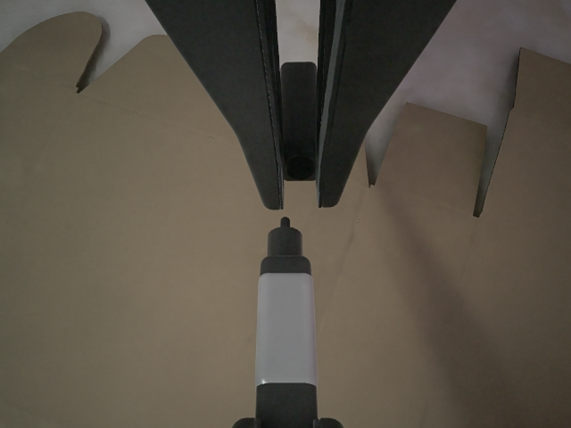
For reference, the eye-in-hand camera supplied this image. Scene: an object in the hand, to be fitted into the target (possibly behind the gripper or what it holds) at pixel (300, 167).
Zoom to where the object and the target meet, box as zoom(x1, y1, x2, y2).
zoom(150, 70, 430, 350)
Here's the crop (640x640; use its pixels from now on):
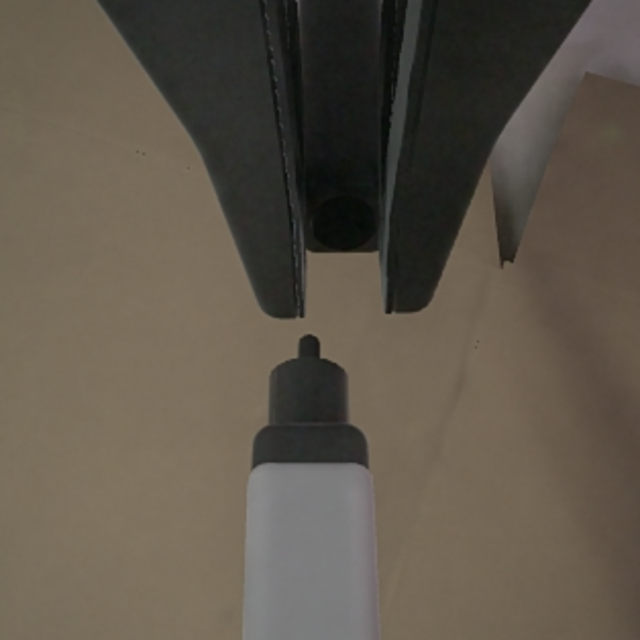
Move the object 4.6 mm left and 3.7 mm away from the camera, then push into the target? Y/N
No. That move goes the wrong way. Swing the object's rear end 7 degrees away from the camera, pivoting on its leading end. Move the object 4.6 mm right and 3.7 mm away from the camera. Then guide it straight in.
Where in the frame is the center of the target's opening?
(343, 222)
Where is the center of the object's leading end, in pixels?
(308, 336)
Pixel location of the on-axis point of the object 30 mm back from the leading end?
(310, 558)
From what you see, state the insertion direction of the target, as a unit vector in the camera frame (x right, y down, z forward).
[0.00, -0.84, 0.54]
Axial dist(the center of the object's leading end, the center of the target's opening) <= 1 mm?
No
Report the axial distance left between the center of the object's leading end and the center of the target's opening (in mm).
20.2 mm
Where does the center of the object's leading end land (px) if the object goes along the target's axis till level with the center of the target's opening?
(308, 206)
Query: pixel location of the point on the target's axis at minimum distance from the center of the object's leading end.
(346, 352)
